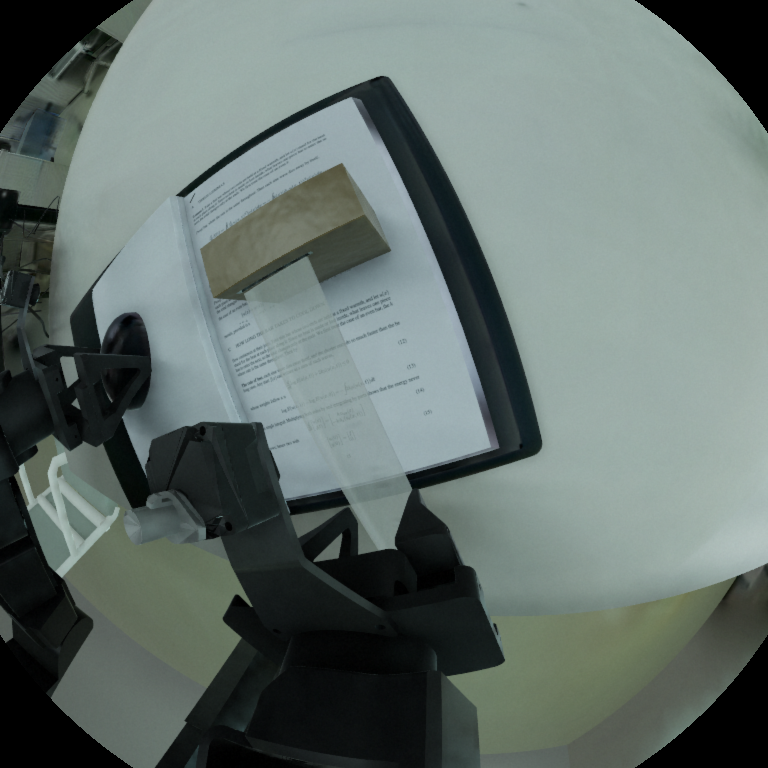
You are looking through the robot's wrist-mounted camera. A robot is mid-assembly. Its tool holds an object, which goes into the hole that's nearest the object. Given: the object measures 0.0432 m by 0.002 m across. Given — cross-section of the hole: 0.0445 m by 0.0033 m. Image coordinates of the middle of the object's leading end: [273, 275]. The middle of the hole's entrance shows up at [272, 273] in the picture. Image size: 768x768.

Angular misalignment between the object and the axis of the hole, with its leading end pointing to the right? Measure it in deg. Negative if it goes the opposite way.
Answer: -3.9
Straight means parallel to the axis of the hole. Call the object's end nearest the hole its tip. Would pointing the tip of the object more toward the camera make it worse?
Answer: Yes
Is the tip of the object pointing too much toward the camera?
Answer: Yes
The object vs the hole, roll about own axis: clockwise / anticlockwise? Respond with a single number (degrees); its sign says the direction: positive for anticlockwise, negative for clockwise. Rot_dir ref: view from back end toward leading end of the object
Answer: 5.9
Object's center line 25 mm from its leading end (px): [292, 318]
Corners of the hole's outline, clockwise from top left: [238, 291], [307, 253], [310, 254], [242, 292]
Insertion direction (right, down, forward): [-0.36, -0.93, -0.11]
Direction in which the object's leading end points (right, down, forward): [-0.39, -0.89, -0.25]
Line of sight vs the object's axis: 78.4 degrees
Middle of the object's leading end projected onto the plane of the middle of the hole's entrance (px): [272, 273]
